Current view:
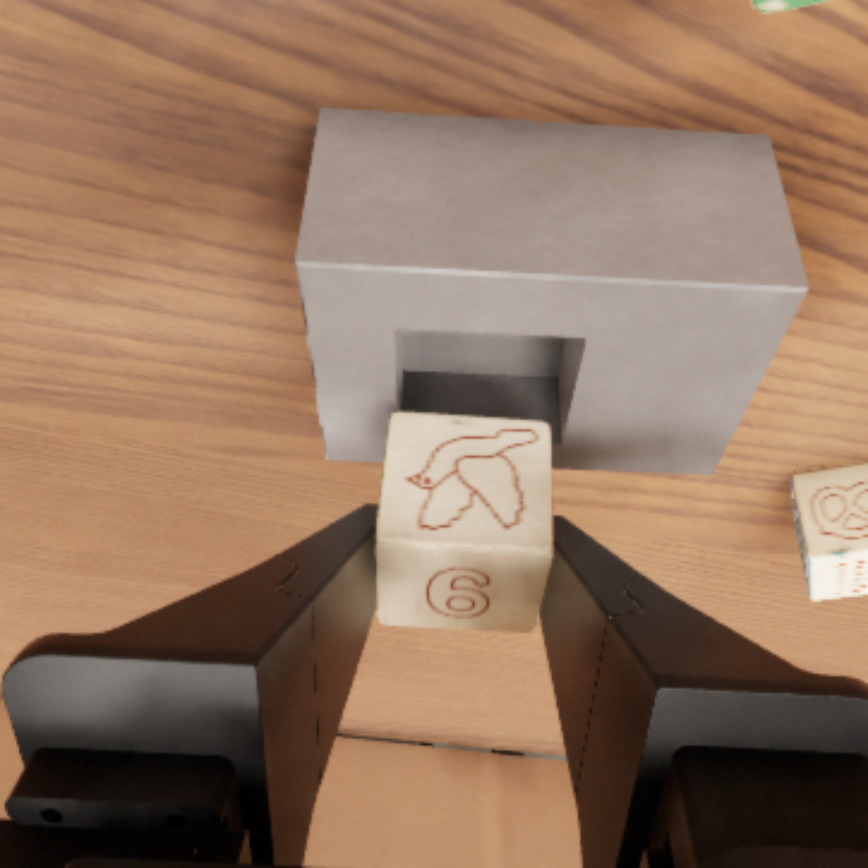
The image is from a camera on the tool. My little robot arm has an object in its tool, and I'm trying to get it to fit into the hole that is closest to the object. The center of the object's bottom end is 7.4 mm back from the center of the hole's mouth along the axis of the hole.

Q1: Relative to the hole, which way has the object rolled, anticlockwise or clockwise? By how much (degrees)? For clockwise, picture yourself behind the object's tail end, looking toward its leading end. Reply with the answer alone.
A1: 0°
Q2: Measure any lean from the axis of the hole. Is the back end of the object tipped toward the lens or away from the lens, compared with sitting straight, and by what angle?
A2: Toward the lens, 5°
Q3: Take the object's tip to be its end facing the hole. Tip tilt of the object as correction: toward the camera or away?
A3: As correction, the tip should be tilted 5° toward the camera.
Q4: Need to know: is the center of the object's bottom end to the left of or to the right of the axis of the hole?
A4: Left
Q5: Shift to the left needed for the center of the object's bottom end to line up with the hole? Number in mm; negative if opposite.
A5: -4
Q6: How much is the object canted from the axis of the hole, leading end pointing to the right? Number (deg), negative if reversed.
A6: 1
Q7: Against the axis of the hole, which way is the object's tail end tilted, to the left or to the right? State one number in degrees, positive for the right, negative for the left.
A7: -1
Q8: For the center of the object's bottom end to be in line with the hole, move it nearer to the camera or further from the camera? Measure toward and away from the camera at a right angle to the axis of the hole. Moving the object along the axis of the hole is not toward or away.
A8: Nearer
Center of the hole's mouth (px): (485,392)
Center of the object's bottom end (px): (466,461)
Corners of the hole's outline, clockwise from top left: (394,329), (587,338), (561,444), (397,438)
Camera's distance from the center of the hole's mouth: 17.3 cm
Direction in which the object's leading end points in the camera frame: [0.02, -0.79, 0.61]
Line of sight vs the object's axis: 52°
